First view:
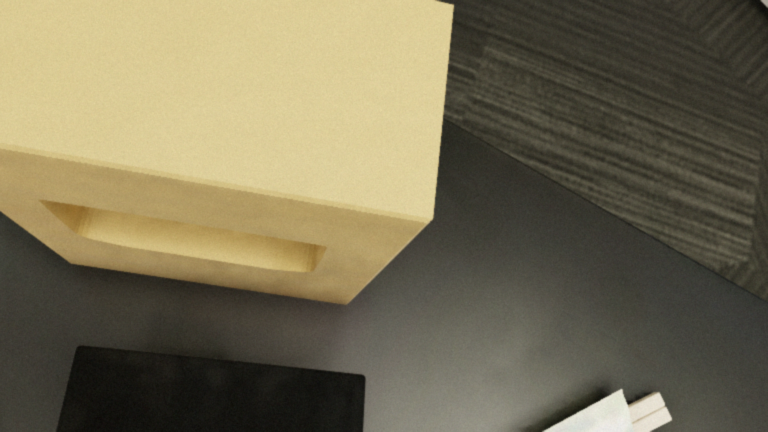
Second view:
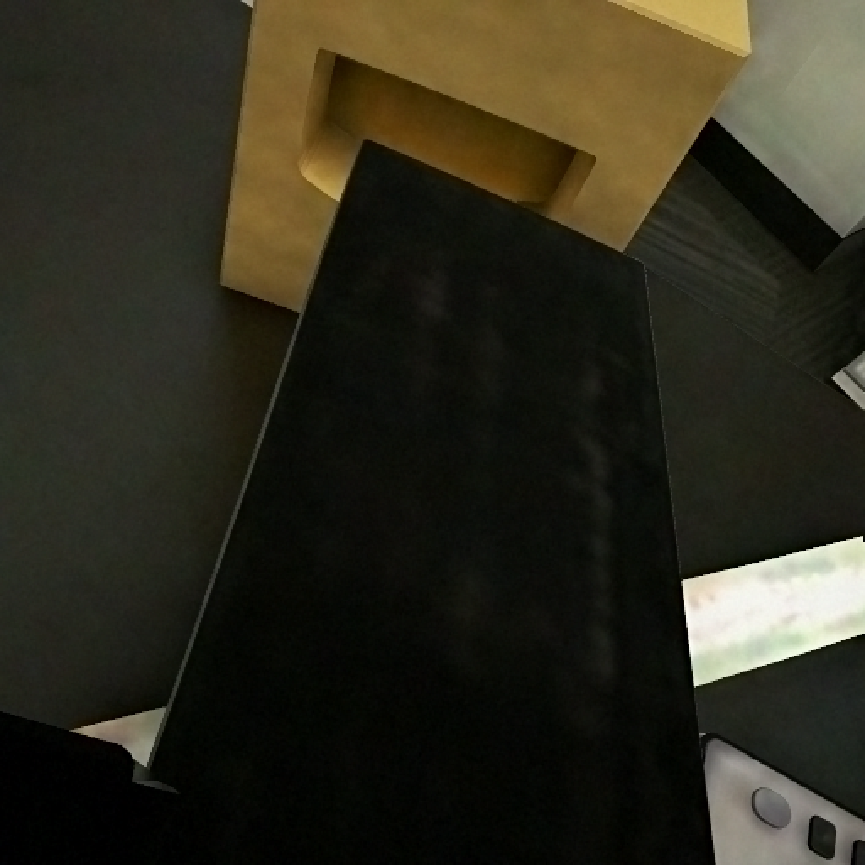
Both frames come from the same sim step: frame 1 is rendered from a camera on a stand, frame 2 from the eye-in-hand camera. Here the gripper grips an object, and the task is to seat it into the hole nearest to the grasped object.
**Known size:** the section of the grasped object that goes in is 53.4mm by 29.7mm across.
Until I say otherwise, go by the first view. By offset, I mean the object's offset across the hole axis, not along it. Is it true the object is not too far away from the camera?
Yes
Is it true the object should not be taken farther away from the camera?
No
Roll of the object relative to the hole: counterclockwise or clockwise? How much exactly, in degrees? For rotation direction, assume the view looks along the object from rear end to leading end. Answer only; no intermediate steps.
Clockwise, 5.0°
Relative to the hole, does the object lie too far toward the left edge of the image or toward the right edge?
It lies too far toward the right edge.
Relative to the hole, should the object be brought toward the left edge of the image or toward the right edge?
It should be brought toward the left edge.
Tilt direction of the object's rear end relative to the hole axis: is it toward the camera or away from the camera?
Toward
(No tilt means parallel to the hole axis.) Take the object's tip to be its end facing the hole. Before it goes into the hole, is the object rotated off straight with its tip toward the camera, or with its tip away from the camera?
It's rotated with its tip away from the camera.
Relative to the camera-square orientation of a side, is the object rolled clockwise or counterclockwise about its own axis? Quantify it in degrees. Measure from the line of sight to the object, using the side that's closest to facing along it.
Clockwise, 2.4°
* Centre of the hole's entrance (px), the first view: (194, 242)
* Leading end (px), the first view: (224, 369)
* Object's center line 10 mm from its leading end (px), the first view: (217, 420)
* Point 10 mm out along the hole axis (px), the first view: (184, 286)
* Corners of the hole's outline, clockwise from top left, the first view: (36, 198), (327, 246), (313, 275), (80, 239)
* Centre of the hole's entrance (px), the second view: (436, 170)
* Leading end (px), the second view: (475, 263)
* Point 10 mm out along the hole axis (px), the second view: (426, 200)
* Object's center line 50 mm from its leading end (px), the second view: (448, 469)
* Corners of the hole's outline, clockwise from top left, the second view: (318, 44), (599, 155), (534, 274), (291, 183)
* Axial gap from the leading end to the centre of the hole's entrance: 26.3 mm
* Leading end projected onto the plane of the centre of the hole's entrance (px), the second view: (496, 179)
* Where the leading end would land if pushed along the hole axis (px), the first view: (248, 248)
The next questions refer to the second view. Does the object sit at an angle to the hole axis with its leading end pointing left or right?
Left
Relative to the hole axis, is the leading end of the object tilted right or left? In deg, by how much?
Left, 3.5°
